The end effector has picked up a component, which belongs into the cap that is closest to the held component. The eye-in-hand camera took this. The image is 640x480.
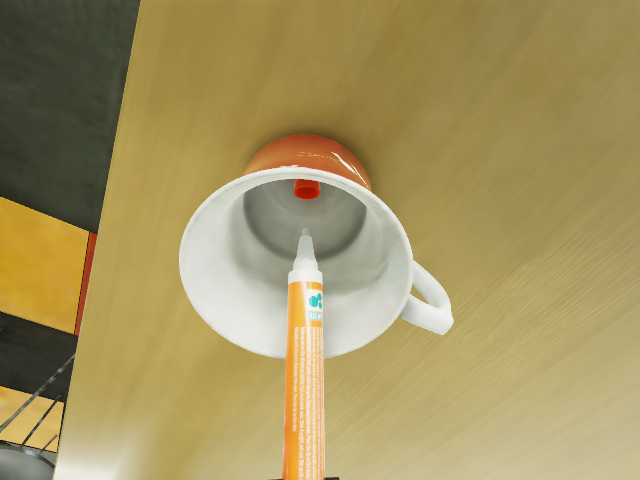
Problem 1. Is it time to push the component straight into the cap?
No. Move the component 2.4 mm away from the viewer. Then push it straight in.
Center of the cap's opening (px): (307, 192)
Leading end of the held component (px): (305, 228)
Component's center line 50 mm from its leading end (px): (305, 327)
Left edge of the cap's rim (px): (295, 192)
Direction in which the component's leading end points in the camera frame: [-0.01, -0.92, 0.40]
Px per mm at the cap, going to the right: 1.8
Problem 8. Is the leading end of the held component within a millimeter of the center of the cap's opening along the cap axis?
No
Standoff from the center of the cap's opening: 23.5 mm
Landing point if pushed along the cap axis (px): (306, 190)
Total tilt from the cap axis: 2 deg
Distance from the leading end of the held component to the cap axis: 2.4 mm
